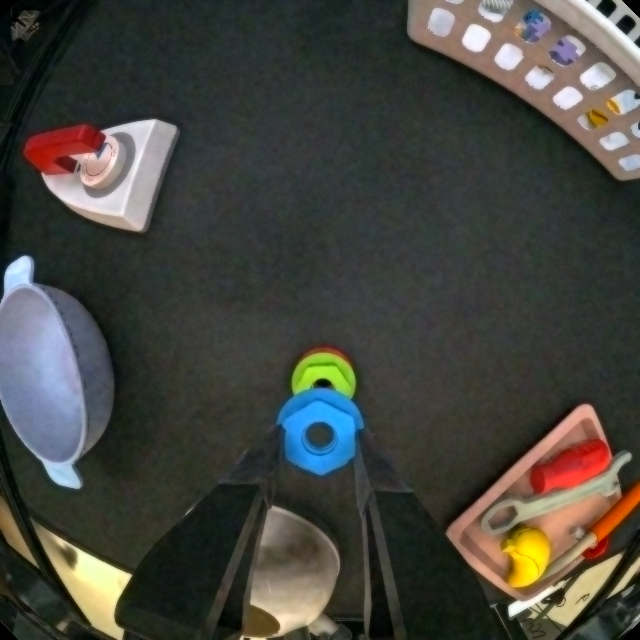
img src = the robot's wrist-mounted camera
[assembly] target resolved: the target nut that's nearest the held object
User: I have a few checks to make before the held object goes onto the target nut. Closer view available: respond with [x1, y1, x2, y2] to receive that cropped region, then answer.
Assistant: [230, 300, 420, 490]
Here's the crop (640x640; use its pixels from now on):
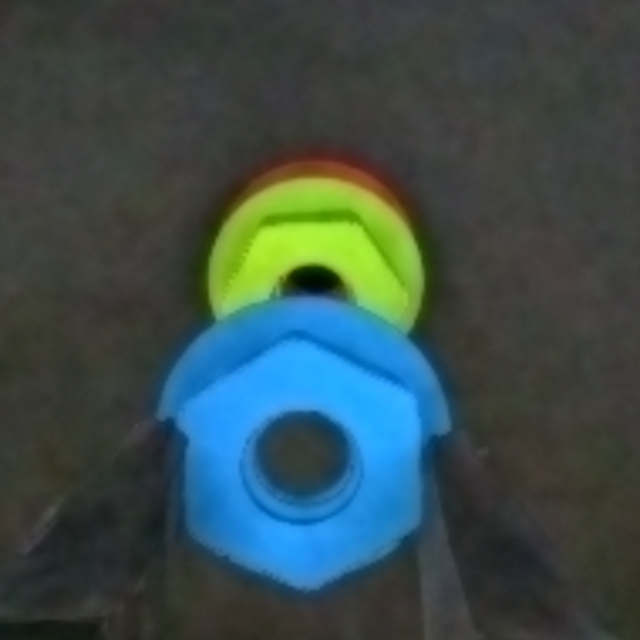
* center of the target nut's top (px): (313, 305)
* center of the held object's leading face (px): (302, 439)
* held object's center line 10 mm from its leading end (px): (301, 460)
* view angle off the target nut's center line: 17°
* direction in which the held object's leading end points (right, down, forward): [0.01, 0.13, 0.99]
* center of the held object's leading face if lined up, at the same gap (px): (303, 392)
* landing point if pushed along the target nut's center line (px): (312, 343)
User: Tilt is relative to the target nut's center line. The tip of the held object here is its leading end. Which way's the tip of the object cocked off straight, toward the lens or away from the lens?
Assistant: Away
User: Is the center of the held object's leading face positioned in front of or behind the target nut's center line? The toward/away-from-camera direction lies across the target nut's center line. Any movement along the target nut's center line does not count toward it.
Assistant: behind
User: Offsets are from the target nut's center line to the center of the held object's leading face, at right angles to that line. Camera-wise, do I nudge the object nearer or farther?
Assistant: nearer
